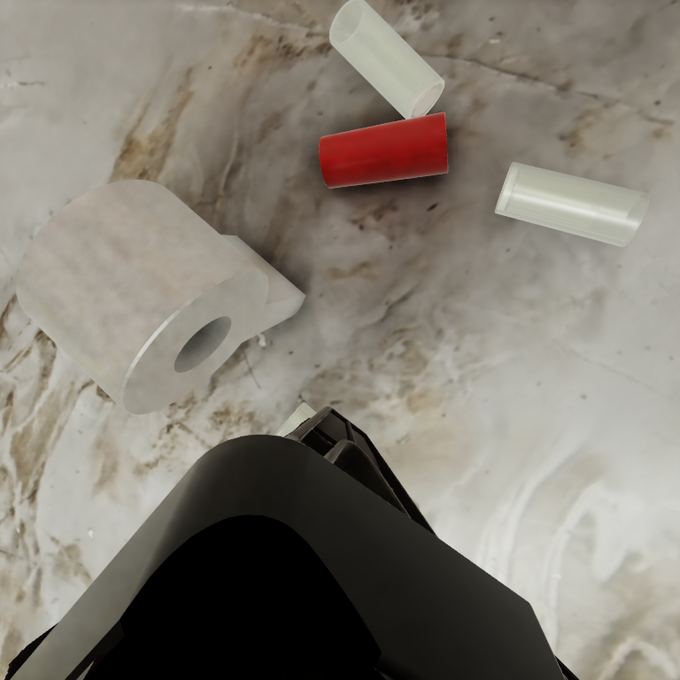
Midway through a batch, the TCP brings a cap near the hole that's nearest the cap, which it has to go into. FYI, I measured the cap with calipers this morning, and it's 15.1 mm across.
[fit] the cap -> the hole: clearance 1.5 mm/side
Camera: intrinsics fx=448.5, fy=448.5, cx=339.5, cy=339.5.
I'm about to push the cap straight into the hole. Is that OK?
Not yet. Swing the cap's rear end 8° closer to the camera, pivoting on its leading end. Move the cap 1.5 mm up in the image. Then push it straight in.
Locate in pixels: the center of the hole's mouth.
(203, 344)
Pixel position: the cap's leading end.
(282, 426)
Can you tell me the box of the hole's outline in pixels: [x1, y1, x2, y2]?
[174, 316, 231, 372]
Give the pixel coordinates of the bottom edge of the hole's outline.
(176, 372)
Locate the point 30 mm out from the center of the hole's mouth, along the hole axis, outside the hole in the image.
(294, 428)
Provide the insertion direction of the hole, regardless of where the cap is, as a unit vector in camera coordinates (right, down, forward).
[-0.75, -0.65, 0.14]
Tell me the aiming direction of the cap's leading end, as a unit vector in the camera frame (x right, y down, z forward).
[-0.75, -0.66, 0.01]
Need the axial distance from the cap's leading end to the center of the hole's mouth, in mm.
27.6
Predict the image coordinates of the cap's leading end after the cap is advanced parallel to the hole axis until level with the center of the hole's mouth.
(199, 349)
